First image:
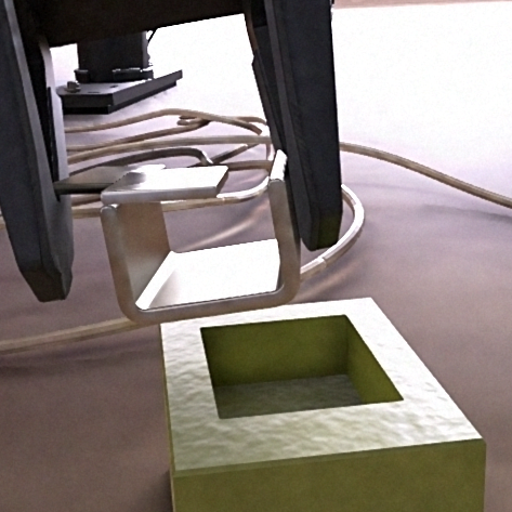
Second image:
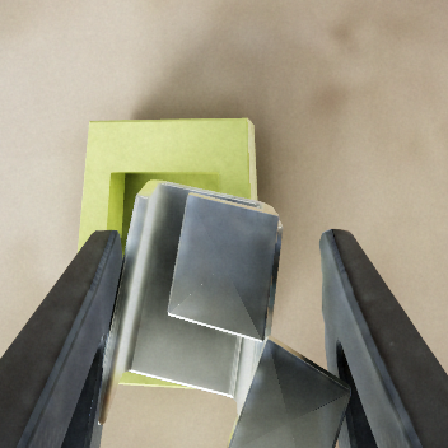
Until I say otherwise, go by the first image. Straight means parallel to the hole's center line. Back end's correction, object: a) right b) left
a
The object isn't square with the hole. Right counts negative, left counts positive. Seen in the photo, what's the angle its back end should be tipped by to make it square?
-7°
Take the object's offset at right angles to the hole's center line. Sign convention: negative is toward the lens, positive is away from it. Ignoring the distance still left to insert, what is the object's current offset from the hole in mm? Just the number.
1
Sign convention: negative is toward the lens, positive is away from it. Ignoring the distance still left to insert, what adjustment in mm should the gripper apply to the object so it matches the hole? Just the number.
-1
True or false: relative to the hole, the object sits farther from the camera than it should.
True
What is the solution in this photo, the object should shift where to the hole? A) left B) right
B
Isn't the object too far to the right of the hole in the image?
No
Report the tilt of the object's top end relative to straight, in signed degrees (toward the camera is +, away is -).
-5°
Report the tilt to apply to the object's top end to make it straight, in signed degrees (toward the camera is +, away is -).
+5°
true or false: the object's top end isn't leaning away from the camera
false
